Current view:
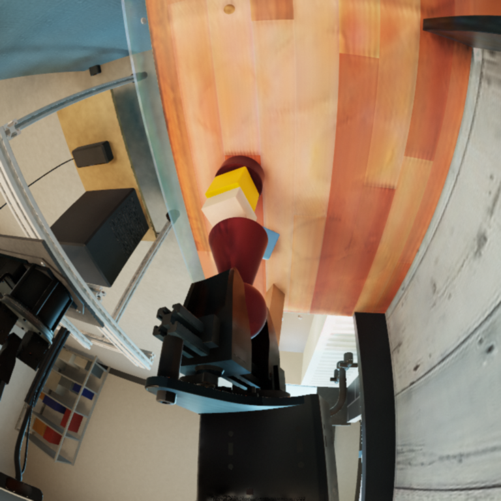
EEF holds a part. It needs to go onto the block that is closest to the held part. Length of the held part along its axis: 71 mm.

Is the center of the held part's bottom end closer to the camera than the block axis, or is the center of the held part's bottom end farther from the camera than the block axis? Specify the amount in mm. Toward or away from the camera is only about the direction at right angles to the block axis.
farther, 2.6 mm

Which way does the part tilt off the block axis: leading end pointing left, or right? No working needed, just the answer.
left

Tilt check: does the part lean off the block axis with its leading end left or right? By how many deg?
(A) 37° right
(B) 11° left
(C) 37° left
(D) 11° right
B

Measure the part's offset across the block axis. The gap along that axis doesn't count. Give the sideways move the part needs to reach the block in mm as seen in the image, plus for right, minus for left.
-11.6 mm

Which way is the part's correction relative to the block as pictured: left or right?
Left

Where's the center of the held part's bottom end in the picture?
(238, 239)

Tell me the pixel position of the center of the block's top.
(227, 219)

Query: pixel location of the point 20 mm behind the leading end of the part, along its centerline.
(237, 262)

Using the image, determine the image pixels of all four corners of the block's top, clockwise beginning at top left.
(200, 209), (235, 196), (254, 229), (220, 239)

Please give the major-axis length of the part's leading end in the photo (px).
59 px

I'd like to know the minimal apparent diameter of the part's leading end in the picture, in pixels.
44 px

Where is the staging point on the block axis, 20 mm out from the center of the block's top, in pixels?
(219, 237)

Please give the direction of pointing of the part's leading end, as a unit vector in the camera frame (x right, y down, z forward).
[-0.02, -0.70, 0.71]

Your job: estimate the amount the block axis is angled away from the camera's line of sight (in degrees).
40°

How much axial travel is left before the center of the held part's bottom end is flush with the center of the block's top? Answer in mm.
13.2 mm

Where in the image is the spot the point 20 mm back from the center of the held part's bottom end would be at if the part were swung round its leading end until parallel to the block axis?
(231, 261)

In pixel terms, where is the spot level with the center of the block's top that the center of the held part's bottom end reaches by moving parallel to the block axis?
(242, 227)
